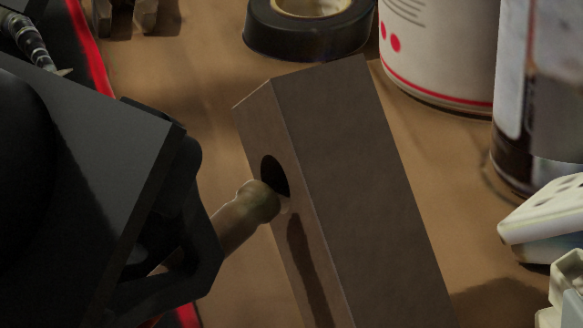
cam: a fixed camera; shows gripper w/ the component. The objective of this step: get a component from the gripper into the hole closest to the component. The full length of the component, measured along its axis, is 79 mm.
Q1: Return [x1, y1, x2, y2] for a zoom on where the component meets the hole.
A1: [140, 110, 320, 290]
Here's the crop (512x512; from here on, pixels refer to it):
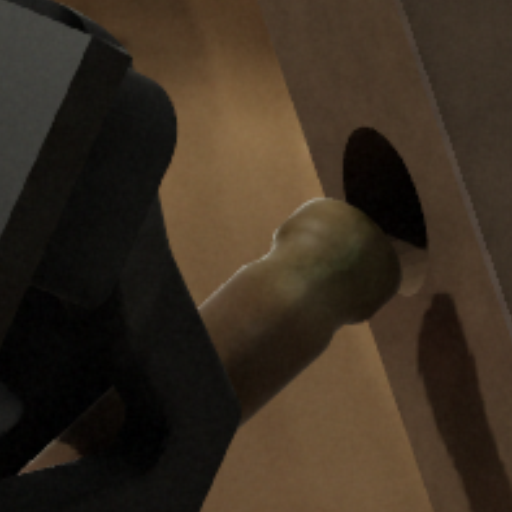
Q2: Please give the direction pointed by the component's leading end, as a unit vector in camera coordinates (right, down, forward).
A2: [0.58, -0.58, 0.57]
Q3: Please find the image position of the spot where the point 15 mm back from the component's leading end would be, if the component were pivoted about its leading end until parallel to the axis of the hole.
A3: [229, 283]
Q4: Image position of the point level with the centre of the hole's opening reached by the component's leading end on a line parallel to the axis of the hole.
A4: [403, 229]
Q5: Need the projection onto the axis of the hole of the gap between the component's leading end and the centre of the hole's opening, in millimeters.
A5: 5.9 mm
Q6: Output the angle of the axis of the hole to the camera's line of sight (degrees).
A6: 68°
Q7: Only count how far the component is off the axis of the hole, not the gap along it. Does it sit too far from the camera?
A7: No.
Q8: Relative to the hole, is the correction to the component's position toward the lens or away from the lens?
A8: Away from the lens
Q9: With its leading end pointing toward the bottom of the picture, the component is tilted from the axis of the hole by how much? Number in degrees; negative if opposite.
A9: -23
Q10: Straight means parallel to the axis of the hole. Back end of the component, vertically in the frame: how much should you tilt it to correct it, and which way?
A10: 23°, up
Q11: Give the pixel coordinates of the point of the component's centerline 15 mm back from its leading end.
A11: [270, 328]
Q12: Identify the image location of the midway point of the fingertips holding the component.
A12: [147, 453]
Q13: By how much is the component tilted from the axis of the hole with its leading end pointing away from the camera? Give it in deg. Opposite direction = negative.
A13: 15
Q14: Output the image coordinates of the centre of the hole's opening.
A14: [384, 211]
